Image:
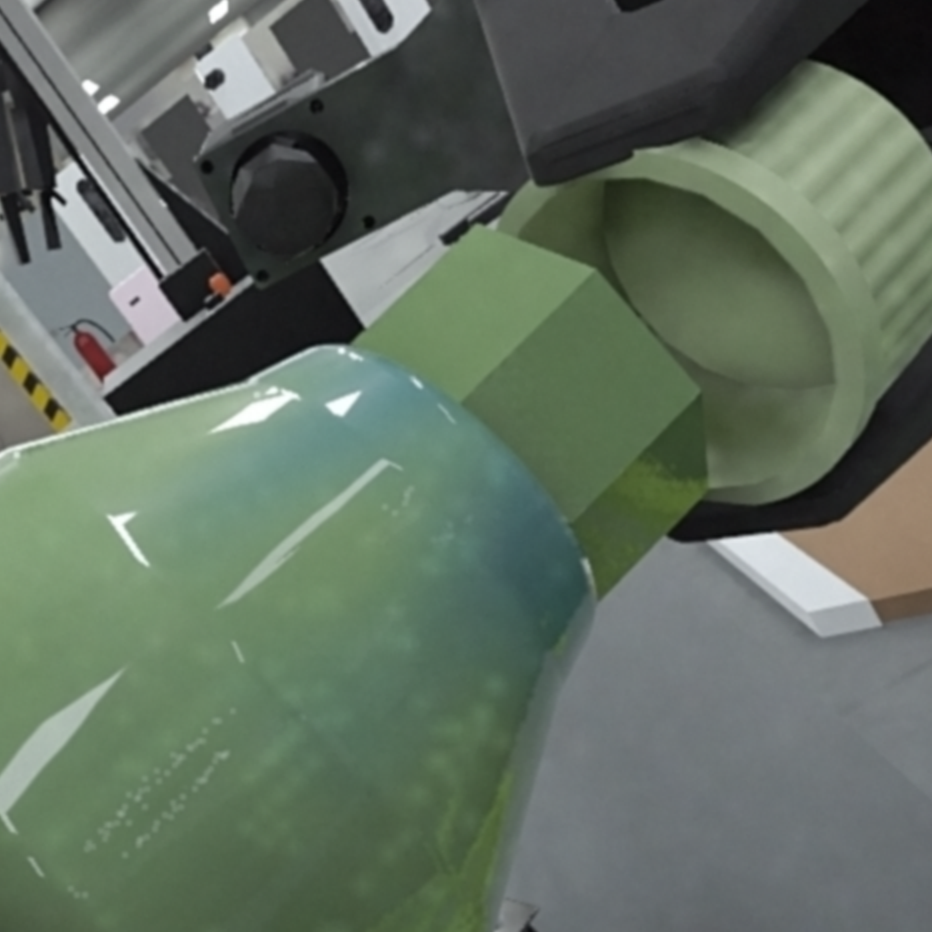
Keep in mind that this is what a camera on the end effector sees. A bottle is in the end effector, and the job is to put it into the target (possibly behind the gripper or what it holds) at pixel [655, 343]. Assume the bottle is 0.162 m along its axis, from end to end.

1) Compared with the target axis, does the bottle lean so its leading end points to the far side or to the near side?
near side
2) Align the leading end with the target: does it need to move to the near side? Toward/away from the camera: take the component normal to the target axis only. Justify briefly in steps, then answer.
Leading end at (563, 374), target at (655, 343)
Gap along the axis ≈ 9.6 mm
Pushed straight in, it lands at (635, 299)
Its miss has a component of 19.1 px to the near side
Scale that way ≈ 9.47 px/mm
Offset = 19.1 / 9.47 = 2.0 mm
So: no
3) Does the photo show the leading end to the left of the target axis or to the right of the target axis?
left
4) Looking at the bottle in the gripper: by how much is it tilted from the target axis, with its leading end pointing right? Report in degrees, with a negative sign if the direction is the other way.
1
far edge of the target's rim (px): (574, 424)
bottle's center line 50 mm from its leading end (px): (79, 858)
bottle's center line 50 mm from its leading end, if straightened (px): (82, 868)
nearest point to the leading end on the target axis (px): (585, 418)
